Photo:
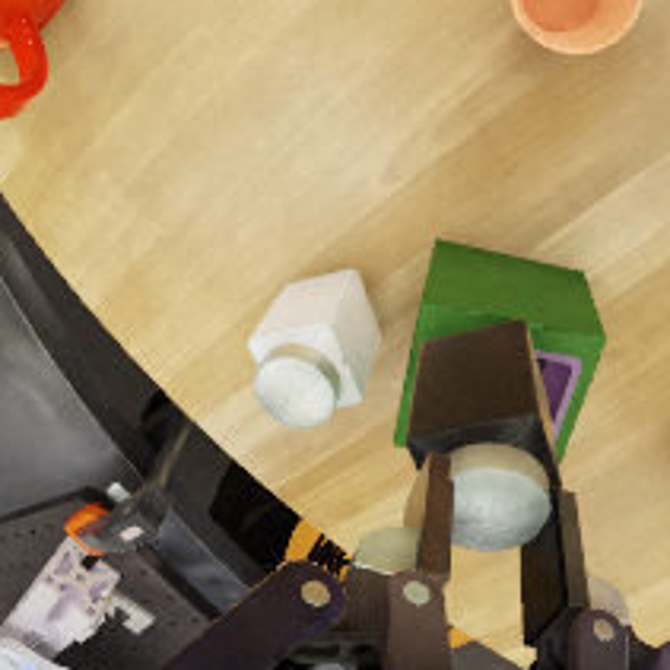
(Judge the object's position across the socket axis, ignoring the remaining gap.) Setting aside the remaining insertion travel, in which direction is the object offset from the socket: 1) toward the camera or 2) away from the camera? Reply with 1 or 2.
1
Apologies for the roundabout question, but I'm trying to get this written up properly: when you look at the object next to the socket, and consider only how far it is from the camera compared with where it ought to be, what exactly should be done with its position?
Move it farther from the camera
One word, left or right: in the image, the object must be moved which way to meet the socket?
right
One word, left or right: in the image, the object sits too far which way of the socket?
left
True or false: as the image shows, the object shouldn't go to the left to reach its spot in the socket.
True
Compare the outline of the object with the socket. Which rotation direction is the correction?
Clockwise
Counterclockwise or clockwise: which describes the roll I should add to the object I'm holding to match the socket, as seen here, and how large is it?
Clockwise, 28°.
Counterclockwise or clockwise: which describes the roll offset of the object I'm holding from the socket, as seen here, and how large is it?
Counterclockwise, 28°.
